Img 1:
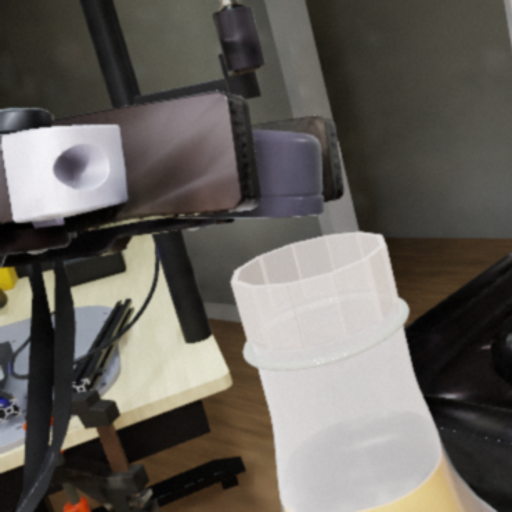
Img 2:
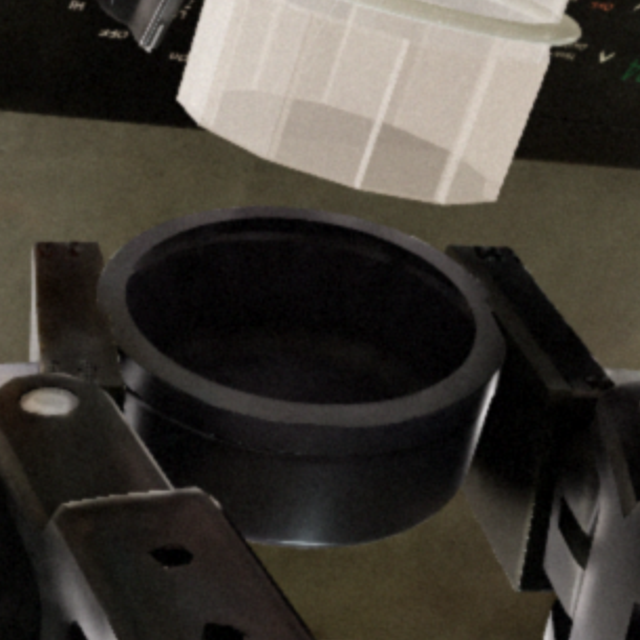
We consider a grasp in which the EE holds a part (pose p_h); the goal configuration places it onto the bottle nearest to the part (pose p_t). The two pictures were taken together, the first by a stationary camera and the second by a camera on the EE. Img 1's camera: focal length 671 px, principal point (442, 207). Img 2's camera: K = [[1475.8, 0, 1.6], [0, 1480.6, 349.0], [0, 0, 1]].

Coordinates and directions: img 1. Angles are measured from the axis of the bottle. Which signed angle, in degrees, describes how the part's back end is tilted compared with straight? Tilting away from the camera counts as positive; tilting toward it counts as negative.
+6°

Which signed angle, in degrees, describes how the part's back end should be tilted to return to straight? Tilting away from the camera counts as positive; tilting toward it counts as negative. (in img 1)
-6°

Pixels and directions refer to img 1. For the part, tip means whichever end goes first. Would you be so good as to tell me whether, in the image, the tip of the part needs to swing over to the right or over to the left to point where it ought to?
It needs to swing 15° over to the right.

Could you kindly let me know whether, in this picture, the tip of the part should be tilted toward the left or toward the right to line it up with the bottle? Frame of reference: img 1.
The tip should be tilted toward the right.

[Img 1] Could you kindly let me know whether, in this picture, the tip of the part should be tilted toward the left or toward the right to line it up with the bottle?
The tip should be tilted toward the right.

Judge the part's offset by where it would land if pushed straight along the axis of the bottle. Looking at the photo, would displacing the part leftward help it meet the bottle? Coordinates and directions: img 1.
No
